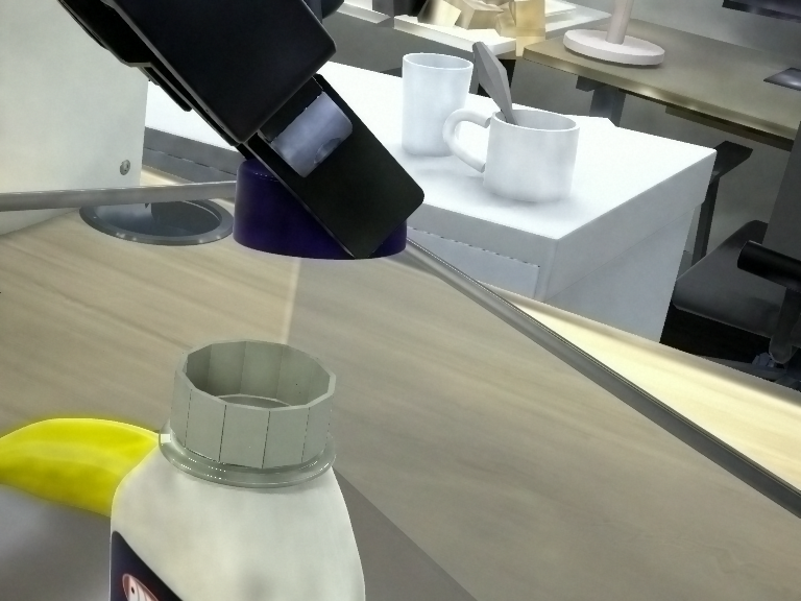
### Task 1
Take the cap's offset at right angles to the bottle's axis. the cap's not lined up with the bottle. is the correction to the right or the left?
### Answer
to the left
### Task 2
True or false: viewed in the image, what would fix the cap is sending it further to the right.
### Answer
False
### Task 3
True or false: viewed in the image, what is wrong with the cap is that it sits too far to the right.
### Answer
True
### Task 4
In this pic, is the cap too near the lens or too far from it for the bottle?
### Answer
Too far
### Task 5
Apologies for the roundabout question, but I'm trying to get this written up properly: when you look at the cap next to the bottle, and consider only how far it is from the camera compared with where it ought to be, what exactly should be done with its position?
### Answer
Move it closer to the camera
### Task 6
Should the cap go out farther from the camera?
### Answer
No
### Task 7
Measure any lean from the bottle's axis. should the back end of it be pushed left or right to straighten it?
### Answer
right
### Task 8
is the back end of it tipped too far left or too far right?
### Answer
left
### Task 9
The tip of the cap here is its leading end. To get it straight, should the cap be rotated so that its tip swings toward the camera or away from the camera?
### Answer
Away from the camera
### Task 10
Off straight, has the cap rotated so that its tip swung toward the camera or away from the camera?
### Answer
Toward the camera
